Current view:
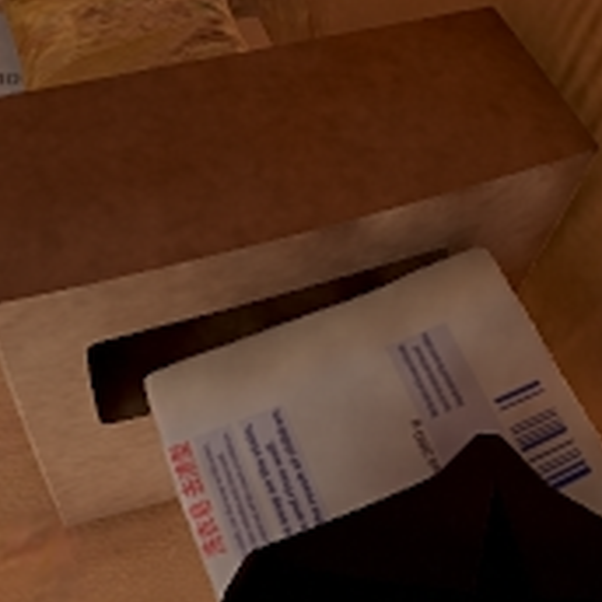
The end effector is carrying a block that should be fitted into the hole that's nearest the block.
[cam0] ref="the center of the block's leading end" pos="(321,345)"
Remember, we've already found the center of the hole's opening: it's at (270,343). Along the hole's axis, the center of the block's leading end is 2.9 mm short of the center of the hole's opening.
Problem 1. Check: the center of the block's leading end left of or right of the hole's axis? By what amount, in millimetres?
right, 9.5 mm

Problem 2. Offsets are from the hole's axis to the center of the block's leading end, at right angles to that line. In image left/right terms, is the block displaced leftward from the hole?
No

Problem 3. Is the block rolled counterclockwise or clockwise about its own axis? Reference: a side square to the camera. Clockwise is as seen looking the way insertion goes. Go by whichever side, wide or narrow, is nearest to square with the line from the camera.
clockwise

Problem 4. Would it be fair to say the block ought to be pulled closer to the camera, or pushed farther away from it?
pulled

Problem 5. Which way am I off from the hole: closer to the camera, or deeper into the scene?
Deeper into the scene.

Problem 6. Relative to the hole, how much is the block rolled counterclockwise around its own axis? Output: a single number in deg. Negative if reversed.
+13

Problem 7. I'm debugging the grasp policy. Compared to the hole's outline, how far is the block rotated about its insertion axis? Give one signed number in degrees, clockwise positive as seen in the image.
-13°

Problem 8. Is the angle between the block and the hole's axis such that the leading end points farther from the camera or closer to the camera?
farther

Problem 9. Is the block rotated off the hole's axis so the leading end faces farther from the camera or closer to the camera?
farther

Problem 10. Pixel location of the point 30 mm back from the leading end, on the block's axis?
(380,471)

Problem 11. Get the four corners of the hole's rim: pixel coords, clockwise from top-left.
(83,343), (453,243), (409,338), (99,428)

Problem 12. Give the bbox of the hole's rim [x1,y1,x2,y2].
[83, 243, 453, 428]

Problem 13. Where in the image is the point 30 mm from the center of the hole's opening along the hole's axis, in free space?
(327,474)

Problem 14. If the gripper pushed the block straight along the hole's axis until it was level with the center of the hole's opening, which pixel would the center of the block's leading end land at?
(316,333)

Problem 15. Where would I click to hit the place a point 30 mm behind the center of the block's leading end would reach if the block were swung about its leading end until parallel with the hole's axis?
(381,472)

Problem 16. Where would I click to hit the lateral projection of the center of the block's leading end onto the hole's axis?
(275,355)
